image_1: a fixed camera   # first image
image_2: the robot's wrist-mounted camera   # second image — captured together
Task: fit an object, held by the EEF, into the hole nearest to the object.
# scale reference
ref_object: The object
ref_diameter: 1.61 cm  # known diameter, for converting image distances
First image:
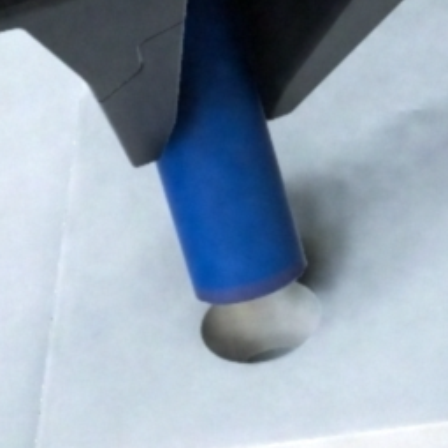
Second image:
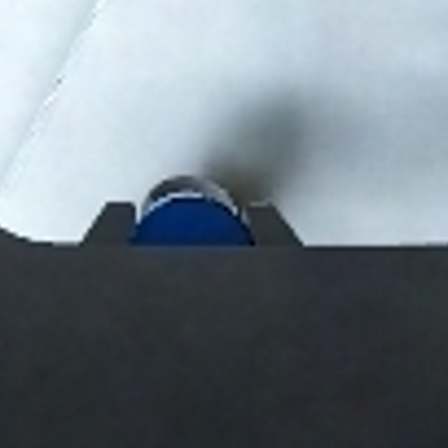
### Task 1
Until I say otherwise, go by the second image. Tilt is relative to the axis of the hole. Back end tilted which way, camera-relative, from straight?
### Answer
Toward the camera.

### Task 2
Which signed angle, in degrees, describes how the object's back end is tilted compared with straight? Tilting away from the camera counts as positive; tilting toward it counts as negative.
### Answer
-23°

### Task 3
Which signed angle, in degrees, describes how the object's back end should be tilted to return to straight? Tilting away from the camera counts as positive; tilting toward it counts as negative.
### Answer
+23°
